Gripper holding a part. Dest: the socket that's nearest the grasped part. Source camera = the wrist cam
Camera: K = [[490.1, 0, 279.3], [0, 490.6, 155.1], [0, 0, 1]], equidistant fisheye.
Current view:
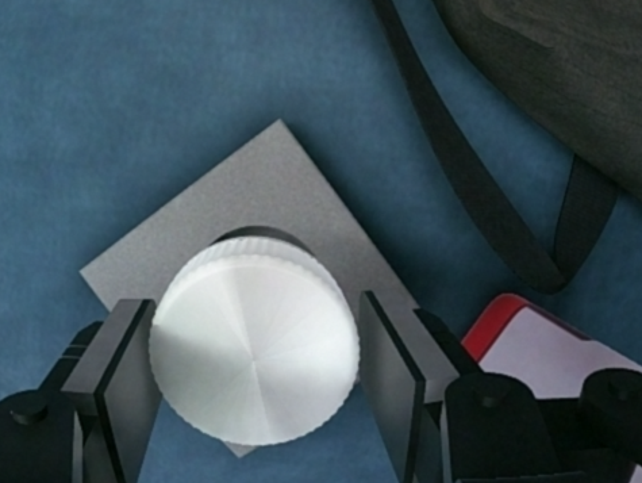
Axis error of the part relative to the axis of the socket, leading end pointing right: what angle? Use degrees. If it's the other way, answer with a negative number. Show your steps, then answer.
Leading end at [255, 326]
10 mm back along its center line: [255, 343]
If it were straight, that would be at [254, 342]
The difference has a component of 0.7 px right
At about 4.98 px/mm, that's 0.7 / 4.98 = 0.1 mm
Its rear end leans asin(0.1 / 10) = 1° that way, so its leading end points left
Answer: -1
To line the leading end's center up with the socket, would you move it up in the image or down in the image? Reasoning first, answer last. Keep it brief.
Leading end at [255, 326], socket at [258, 291]
Gap along the axis ≈ 53.9 mm
Pushed straight in, it lands at [259, 270]
Its miss has a component of 21.2 px up in the image
Scale that way ≈ 2.92 px/mm
Offset = 21.2 / 2.92 = 7.3 mm
Answer: Down
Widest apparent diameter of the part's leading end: 183 px
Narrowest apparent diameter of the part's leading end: 168 px
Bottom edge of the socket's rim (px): [259, 353]
